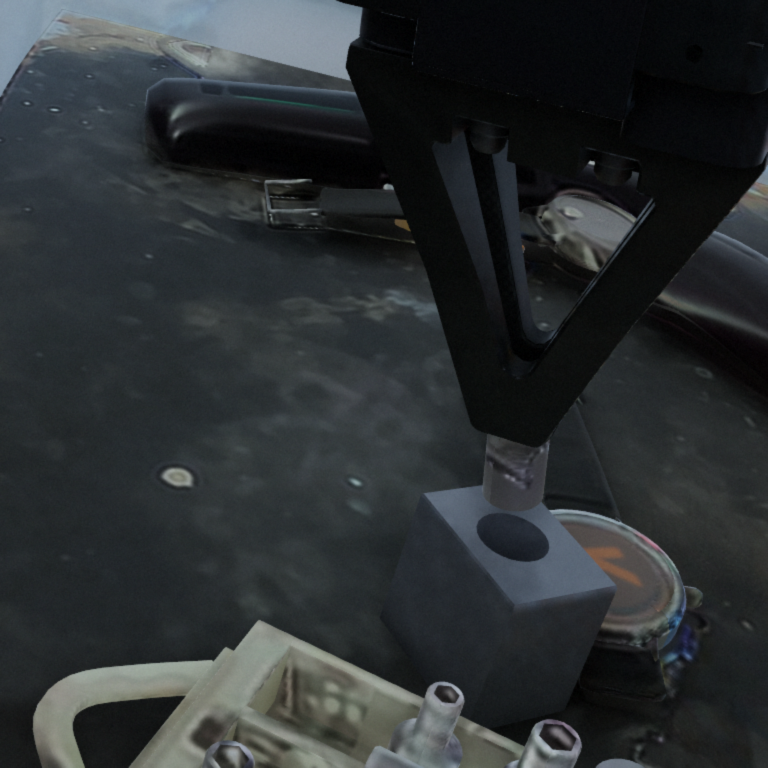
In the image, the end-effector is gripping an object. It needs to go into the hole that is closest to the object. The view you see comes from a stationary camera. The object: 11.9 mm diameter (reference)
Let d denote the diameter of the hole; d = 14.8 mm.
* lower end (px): (512, 495)
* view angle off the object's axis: 58.1°
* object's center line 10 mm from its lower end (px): (516, 452)
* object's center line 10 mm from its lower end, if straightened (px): (527, 455)
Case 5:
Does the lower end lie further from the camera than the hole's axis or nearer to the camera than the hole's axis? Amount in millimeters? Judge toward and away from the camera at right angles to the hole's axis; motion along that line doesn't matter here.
further, 5.4 mm
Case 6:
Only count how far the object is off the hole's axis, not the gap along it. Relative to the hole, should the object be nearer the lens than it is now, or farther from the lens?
Nearer
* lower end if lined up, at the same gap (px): (521, 515)
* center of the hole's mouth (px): (512, 536)
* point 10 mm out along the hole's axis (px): (528, 496)
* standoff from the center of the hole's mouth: 5.4 mm
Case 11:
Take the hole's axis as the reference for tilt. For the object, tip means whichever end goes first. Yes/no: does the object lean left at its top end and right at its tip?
yes
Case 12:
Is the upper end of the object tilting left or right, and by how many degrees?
Left, 12.3 degrees
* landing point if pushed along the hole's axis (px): (504, 517)
